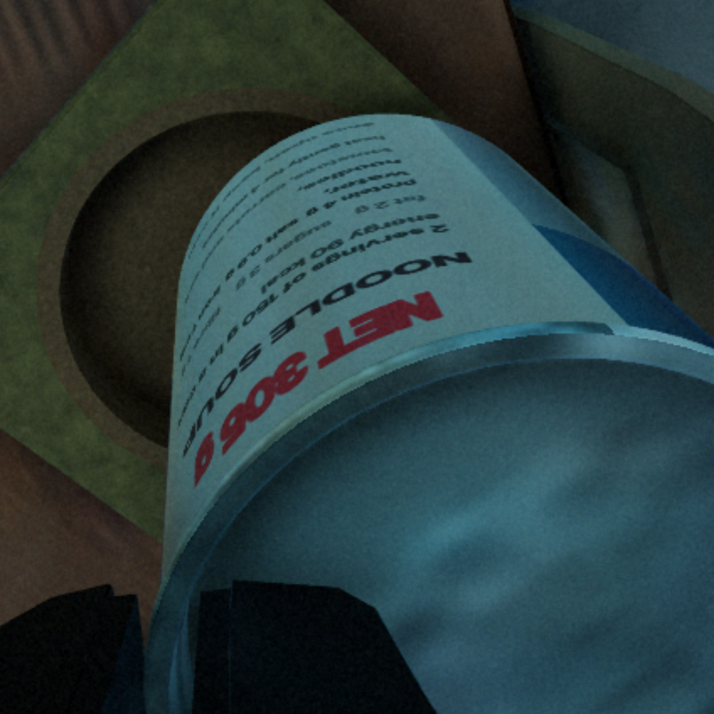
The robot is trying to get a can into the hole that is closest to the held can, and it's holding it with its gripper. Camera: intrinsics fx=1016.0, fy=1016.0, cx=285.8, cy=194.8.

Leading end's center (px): (376, 307)
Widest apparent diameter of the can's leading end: 398 px
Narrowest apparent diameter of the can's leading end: 361 px
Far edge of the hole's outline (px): (298, 456)
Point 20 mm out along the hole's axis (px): (257, 346)
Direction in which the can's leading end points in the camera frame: [-0.08, -0.29, 0.95]
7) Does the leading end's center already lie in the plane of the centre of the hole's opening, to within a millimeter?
No
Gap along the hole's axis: 11.9 mm
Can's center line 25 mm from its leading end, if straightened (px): (408, 379)
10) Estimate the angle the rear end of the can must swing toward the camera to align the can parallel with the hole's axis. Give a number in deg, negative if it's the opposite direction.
1
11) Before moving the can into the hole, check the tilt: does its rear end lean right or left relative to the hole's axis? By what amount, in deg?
0 degrees
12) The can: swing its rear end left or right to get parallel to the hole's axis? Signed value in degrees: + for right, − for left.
0
